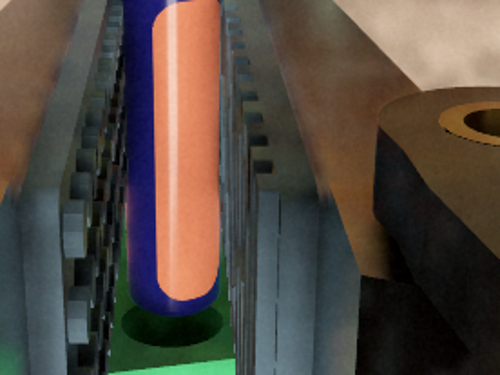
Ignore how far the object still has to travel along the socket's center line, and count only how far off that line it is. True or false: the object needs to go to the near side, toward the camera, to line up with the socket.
True

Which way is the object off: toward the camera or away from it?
Away from the camera, 2 mm.

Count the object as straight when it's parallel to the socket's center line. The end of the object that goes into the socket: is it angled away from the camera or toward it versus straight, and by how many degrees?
Away from the camera, 8°
